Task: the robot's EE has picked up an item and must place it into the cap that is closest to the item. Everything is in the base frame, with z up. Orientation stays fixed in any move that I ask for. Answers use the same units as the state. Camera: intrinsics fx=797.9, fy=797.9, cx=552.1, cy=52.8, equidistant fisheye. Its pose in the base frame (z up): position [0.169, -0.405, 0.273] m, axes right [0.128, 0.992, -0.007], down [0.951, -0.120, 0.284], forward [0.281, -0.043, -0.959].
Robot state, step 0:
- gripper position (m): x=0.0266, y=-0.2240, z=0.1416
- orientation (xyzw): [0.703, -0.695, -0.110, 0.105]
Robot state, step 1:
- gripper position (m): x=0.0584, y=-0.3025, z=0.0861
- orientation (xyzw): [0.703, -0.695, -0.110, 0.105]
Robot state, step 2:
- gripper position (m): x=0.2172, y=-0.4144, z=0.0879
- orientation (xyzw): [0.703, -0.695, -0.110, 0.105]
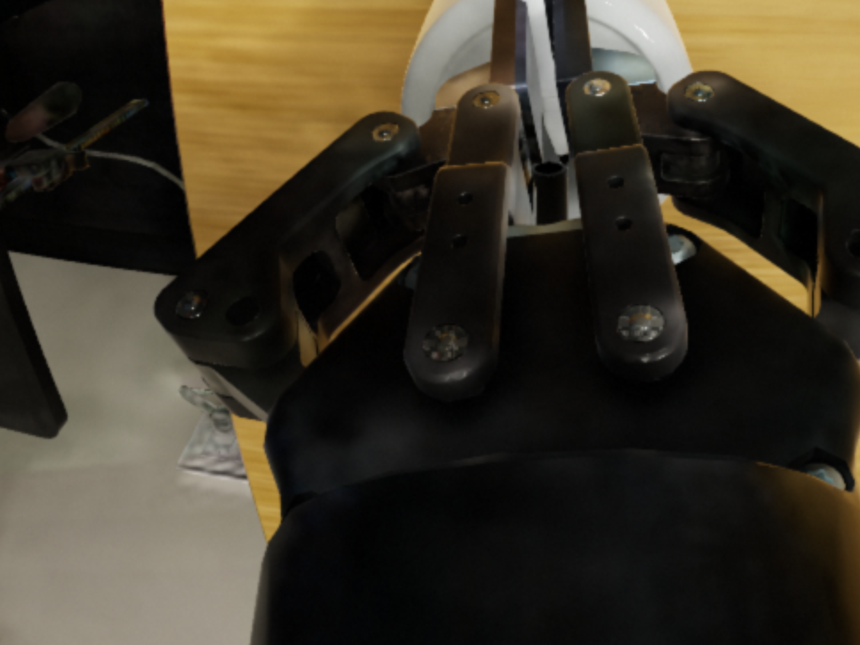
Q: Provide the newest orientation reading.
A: [0.703, -0.695, -0.110, 0.105]
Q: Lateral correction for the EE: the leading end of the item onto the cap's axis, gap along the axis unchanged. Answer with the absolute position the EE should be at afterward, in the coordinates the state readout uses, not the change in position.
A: x=0.2168, y=-0.4188, z=0.0806
